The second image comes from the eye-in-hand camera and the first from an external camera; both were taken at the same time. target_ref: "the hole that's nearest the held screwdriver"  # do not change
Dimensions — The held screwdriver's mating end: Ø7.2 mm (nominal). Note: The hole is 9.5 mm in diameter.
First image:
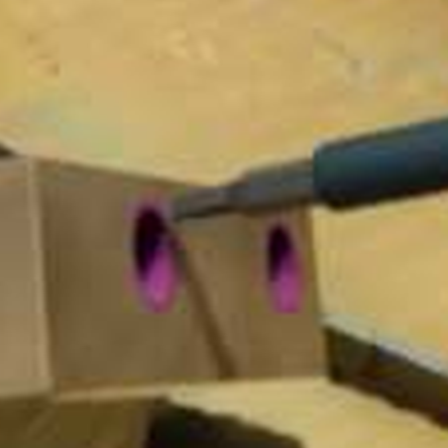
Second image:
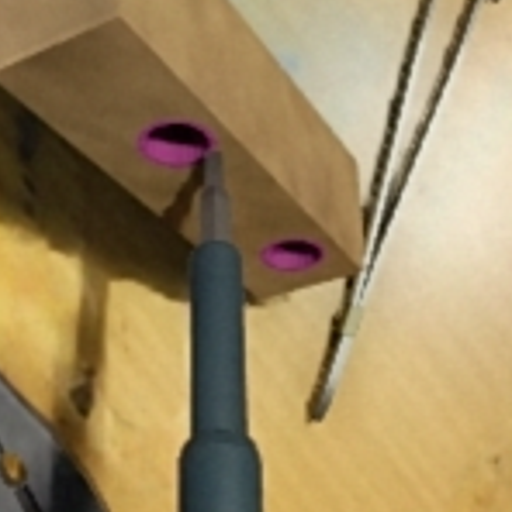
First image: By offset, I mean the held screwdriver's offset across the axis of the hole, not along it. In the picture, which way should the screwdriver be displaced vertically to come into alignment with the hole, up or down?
Down
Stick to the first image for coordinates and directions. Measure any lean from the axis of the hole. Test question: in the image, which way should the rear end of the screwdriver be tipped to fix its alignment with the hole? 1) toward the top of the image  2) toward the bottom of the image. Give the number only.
2
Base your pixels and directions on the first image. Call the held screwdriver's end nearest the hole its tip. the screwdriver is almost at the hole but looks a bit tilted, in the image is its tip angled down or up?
its tip is angled down.
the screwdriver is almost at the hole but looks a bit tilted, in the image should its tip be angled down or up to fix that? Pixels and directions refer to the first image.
its tip should be angled up.
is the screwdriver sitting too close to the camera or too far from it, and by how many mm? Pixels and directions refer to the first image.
too far from the camera, 3.3 mm
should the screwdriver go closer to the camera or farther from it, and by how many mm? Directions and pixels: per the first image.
closer to the camera, 3.3 mm
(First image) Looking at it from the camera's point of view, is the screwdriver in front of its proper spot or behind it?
behind
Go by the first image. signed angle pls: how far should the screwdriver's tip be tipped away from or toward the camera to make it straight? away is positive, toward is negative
-3.2°
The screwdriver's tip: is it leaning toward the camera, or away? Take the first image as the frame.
away
